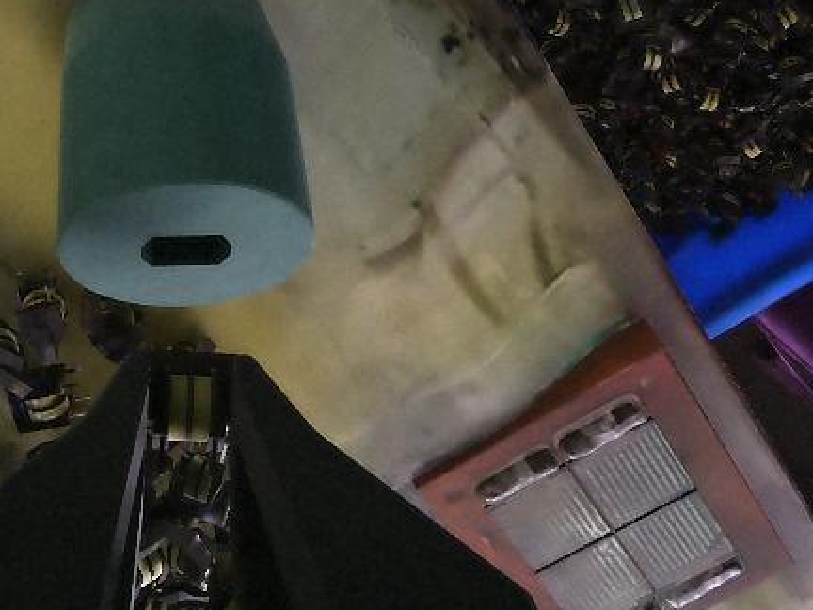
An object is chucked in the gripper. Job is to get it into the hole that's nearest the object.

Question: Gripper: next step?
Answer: Tilt the object's tail end 5° right and 4° toward the camera, pivoting on its leading end. Shift the object 5 mm toward the camera. Then guide it straight in.
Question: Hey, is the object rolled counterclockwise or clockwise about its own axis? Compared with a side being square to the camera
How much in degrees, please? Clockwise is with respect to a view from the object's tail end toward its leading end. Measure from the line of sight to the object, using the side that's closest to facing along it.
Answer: 2° clockwise
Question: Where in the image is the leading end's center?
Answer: (190, 354)
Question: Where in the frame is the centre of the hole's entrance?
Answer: (186, 251)
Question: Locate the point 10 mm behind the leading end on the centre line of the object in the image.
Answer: (188, 415)
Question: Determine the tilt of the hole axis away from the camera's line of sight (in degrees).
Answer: 62
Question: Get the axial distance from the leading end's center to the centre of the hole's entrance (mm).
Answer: 16
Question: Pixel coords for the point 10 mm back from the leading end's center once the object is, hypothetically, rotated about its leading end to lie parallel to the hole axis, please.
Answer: (194, 413)
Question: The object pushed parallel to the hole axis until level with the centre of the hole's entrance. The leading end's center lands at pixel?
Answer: (185, 265)
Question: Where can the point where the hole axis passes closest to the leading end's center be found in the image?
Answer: (192, 341)
